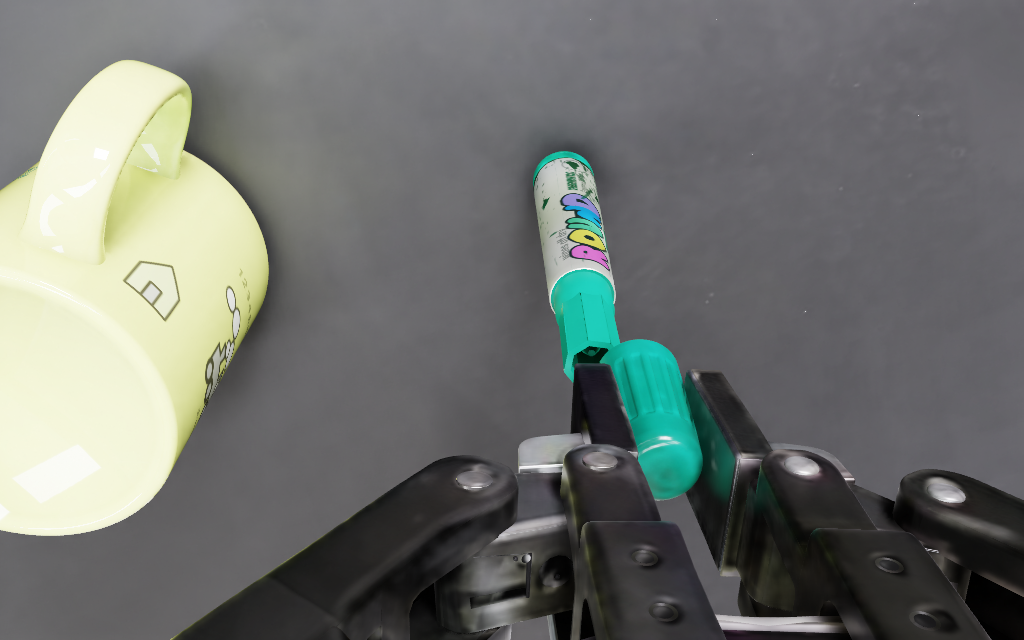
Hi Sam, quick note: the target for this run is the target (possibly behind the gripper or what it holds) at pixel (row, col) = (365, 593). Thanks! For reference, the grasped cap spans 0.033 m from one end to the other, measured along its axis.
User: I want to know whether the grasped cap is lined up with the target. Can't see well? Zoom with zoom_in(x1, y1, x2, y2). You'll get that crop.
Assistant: zoom_in(460, 260, 750, 550)
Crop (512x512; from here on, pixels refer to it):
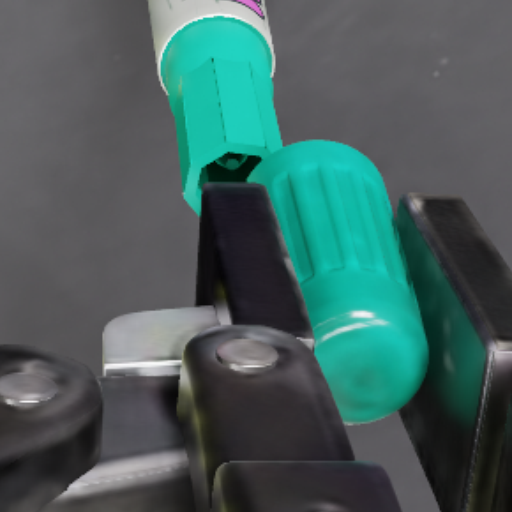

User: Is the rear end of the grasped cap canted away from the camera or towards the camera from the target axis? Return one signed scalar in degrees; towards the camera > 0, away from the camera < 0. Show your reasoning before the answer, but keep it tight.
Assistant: If it were straight, the grasped cap would be seen about 34° from end-on
It's seen about 32° from end-on
Its rear end leans 34 - 32 = 2° towards the camera, so its leading end points away from the camera
So: 2

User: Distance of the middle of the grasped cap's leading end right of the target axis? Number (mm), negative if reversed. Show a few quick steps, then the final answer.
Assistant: Leading end at [311, 204], target at [236, 186]
Gap along the axis ≈ 7.5 mm
Pushed straight on, it lands at [302, 170]
Its miss has a component of 68.8 px right
Scale that way ≈ 8.27 px/mm
Offset = 68.8 / 8.27 = 8.3 mm
So: 8.3
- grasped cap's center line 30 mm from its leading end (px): [351, 358]
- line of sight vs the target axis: 33°
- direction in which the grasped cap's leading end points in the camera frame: [0.00, -0.45, 0.89]
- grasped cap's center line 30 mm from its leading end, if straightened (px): [350, 369]
